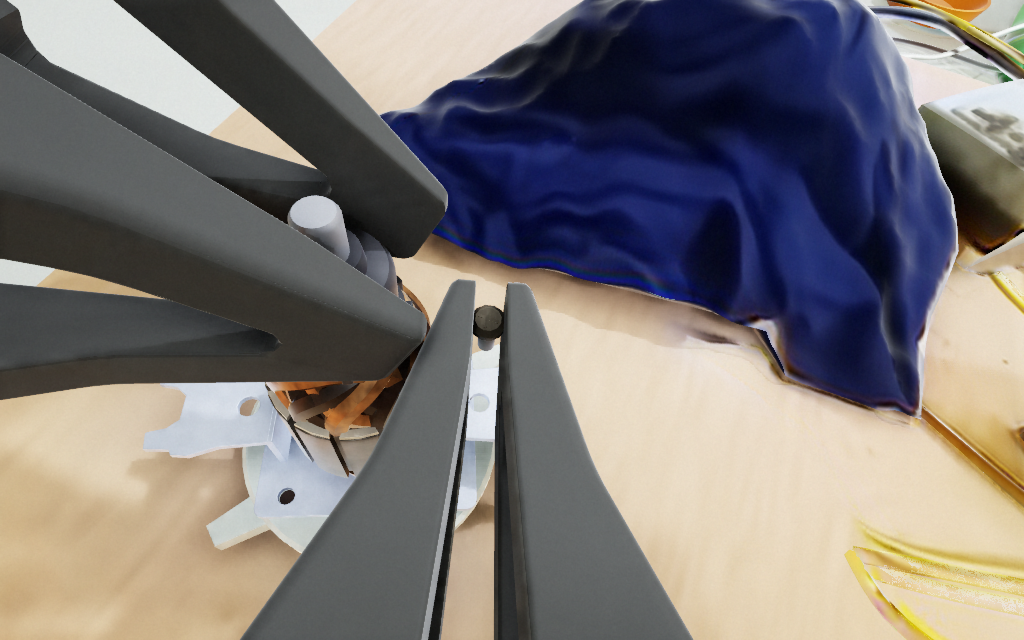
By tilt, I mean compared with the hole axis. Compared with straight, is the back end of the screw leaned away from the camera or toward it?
Toward the camera
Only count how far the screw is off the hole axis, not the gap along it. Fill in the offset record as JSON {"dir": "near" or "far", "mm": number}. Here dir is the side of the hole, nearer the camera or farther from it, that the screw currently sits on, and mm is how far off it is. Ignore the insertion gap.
{"dir": "near", "mm": 1.7}
